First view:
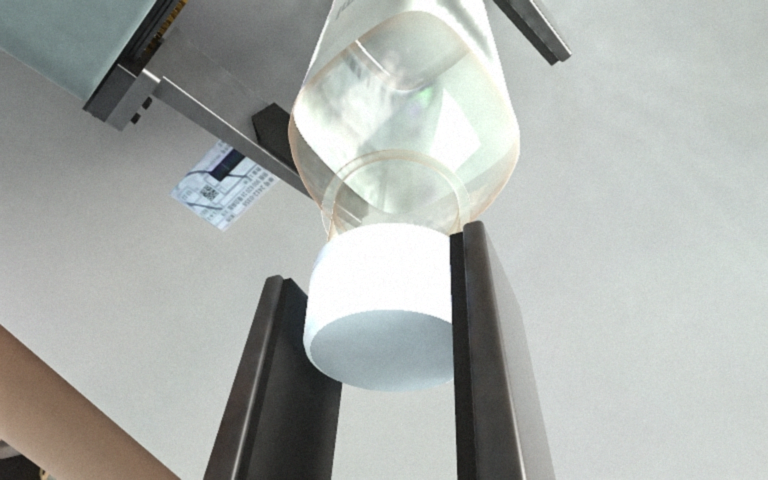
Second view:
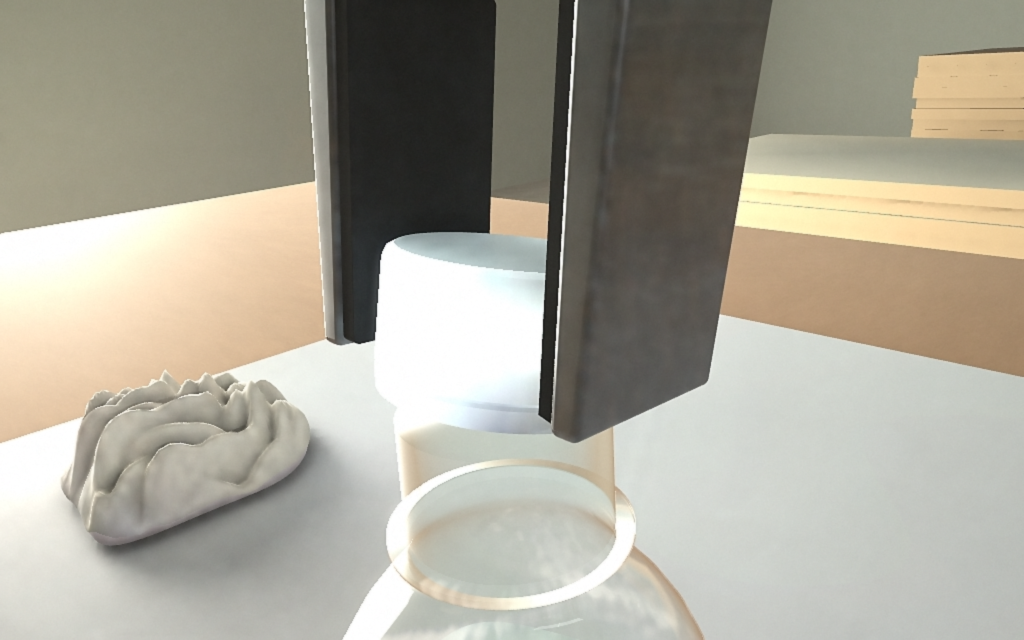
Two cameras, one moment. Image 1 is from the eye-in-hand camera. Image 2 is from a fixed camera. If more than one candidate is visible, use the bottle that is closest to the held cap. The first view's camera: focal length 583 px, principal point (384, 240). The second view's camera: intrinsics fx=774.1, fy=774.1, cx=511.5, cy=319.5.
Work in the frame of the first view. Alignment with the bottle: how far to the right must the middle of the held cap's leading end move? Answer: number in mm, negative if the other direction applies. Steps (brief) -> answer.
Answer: Leading end at (393, 276), bottle at (393, 266)
Gap along the axis ≈ 3.5 mm
Pushed straight on, it lands at (393, 266)
Its miss has a component of 0.7 px to the right
Scale that way ≈ 4.22 px/mm
Offset = 0.7 / 4.22 = 0.2 mm
So: -0.2
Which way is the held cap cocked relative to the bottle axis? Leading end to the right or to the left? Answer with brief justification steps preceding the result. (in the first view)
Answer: Leading end at (393, 276)
20 mm back along its center line: (391, 353)
If it were straight, that would be at (389, 343)
The difference has a component of 2.9 px to the right
At about 4.81 px/mm, that's 2.9 / 4.81 = 0.6 mm
Its tail end leans asin(0.6 / 20) = 2° that way, so its leading end points to the left
So: Left
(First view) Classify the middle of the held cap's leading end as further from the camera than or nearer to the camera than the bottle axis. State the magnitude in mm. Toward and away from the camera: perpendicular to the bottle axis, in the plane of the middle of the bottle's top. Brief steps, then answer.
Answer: The first view: leading end at (393, 276), bottle at (393, 266)
The second view: leading end at (501, 386), bottle at (502, 407)
Let g be the gap along the axis, d the offset away from the first view's camera, and s the offset to the right in the first view
s ≈ 0.2 mm
In the first view it looks 2.4 mm out along the axis: 0.67 g + 0.74 d = 2.4
In the second view it looks 0.0 mm across the axis (right is positive): 0.95 d - 0.32 s = 0.0
Solving: g = 3.5 mm, d = 0.1 mm
So: 0.1 mm further
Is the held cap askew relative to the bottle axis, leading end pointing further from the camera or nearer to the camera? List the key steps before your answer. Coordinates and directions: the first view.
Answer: If it were straight, the held cap would be seen about 43° from end-on
It's seen about 53° from end-on
Its tail end leans 53 - 43 = 10° further from the camera, so its leading end points nearer to the camera
So: Nearer
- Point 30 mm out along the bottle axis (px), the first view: (386, 368)
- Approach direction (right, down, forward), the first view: [0.05, -0.64, 0.77]
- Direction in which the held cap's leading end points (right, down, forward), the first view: [0.03, -0.76, 0.65]
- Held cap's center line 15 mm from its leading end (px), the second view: (510, 288)
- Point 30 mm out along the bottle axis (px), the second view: (489, 210)
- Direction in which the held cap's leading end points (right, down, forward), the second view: [-0.09, 0.97, 0.23]
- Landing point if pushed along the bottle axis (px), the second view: (502, 407)
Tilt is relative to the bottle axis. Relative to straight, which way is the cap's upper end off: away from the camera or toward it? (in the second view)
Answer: Its upper end is off away from the camera.
